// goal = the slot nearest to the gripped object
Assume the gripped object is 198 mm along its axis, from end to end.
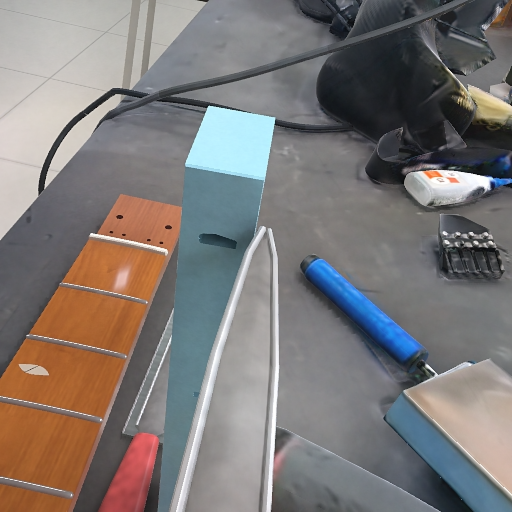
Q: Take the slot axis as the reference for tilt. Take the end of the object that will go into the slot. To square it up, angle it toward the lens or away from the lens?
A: Toward the lens
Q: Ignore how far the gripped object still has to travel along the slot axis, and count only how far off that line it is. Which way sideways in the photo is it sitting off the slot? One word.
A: right
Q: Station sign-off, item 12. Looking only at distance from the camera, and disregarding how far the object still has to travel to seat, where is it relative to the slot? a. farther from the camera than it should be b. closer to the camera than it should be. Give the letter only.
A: b
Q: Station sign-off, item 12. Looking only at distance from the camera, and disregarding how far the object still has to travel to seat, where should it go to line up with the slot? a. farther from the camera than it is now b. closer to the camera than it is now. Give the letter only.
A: a
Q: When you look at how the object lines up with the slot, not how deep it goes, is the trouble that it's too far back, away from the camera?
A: No
